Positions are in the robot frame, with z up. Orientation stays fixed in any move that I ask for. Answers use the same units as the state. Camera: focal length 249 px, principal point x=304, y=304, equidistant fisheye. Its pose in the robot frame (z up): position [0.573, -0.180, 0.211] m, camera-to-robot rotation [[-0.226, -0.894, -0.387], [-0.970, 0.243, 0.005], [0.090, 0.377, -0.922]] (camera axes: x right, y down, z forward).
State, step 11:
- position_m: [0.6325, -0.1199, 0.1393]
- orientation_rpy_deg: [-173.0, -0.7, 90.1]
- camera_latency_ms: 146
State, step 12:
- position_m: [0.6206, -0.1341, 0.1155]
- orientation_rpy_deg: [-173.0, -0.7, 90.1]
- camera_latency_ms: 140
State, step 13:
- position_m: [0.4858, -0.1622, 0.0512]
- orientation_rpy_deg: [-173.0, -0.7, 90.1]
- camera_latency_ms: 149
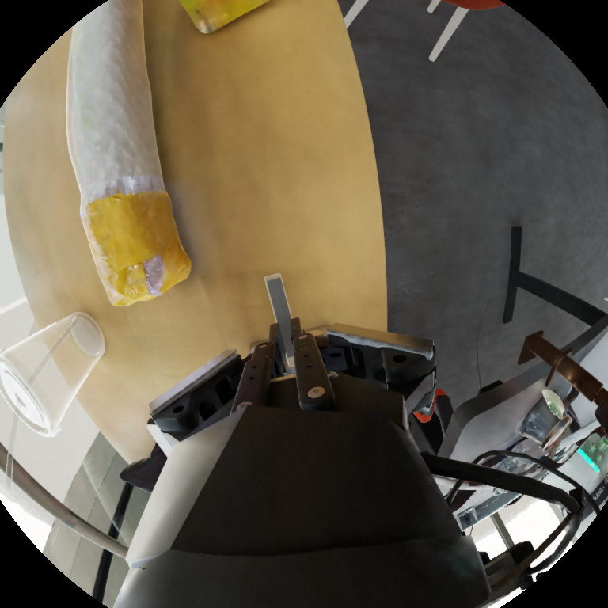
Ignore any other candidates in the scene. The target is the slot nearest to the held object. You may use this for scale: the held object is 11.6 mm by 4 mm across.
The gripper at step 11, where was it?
[0.6325, -0.1199, 0.1393]
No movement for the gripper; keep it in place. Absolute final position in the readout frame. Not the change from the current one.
[0.4858, -0.1622, 0.0512]
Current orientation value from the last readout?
[-173.0, -0.7, 90.1]
